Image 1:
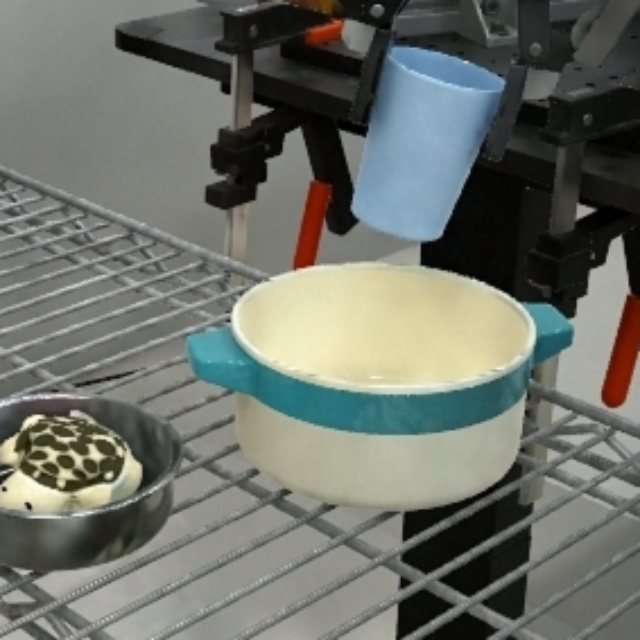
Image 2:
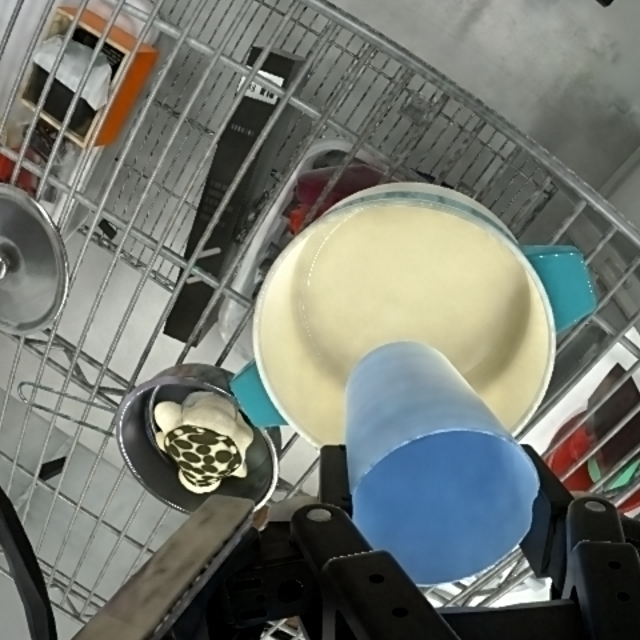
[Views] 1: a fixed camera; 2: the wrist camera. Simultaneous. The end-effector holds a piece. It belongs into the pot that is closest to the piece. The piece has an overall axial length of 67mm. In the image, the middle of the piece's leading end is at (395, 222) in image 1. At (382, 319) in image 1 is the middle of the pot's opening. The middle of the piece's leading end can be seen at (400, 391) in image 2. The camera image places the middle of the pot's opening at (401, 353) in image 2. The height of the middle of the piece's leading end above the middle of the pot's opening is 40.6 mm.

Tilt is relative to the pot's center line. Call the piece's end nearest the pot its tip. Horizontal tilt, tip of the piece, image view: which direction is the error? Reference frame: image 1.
Left
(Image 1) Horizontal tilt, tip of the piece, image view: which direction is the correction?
Right
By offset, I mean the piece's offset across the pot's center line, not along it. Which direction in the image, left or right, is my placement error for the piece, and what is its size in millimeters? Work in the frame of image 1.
Right, 3 mm
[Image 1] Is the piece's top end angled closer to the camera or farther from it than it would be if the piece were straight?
It's angled farther from the camera.
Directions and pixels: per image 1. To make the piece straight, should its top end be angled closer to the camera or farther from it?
It should be angled closer to the camera.
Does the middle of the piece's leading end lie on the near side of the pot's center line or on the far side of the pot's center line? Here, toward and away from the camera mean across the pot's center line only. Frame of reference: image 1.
Far side
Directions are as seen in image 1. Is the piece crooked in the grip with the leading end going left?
Yes
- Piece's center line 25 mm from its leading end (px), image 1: (414, 166)
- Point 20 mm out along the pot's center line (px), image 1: (384, 275)
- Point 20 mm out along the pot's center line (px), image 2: (398, 377)
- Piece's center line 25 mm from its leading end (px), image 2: (414, 429)
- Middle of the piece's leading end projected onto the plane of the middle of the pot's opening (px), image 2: (408, 339)
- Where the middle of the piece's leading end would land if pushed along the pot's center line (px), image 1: (390, 314)
